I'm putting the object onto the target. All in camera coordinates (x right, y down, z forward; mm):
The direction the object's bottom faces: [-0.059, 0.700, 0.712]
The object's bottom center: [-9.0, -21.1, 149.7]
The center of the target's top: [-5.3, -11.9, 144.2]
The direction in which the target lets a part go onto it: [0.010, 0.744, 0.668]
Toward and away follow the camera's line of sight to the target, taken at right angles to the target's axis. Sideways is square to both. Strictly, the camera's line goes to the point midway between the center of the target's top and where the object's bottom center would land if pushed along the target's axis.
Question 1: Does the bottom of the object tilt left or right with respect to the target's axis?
Left
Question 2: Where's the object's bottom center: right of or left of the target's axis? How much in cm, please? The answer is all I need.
Left, 0.3 cm
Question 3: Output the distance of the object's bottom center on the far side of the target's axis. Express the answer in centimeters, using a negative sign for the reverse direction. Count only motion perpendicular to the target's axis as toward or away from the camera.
1.0
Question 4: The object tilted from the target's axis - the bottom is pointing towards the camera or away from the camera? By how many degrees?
Away, 4°
